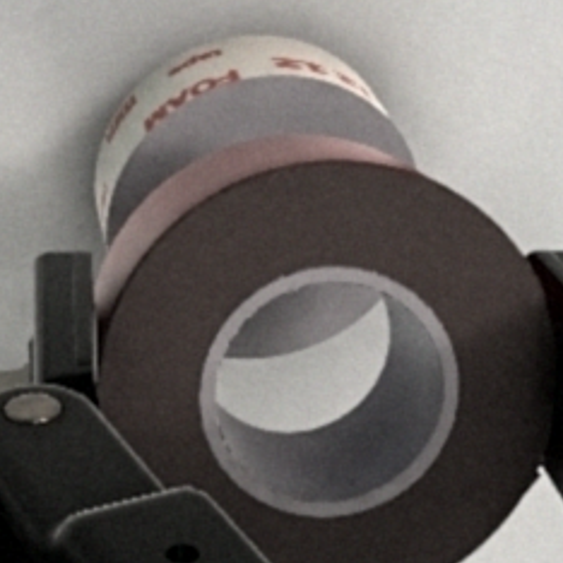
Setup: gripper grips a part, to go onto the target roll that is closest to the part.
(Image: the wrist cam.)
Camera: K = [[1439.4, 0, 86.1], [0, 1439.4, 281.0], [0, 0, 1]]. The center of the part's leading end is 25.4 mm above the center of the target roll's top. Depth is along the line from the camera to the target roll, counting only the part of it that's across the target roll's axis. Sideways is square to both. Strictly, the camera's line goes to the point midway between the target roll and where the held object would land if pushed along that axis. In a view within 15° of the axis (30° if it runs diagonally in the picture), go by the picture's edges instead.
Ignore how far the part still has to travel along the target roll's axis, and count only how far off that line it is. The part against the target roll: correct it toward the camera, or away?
toward the camera
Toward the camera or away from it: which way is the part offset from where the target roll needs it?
Away
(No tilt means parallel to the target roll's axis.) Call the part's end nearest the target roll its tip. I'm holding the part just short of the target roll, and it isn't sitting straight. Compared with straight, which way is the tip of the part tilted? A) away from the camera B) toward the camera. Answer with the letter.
A
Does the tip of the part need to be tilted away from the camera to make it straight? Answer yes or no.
no
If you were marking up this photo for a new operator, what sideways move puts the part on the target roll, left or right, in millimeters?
Right, 2 mm
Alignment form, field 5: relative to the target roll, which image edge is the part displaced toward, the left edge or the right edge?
Left edge
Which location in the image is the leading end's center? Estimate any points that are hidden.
[293, 338]
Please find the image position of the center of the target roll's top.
[264, 224]
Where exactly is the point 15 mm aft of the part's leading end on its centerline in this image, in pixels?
[314, 369]
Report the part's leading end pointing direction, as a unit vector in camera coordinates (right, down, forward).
[-0.03, -0.21, 0.98]
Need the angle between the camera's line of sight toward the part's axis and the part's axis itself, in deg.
17.5
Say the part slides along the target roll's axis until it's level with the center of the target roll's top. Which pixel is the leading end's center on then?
[254, 245]
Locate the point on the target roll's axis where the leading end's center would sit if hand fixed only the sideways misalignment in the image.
[304, 315]
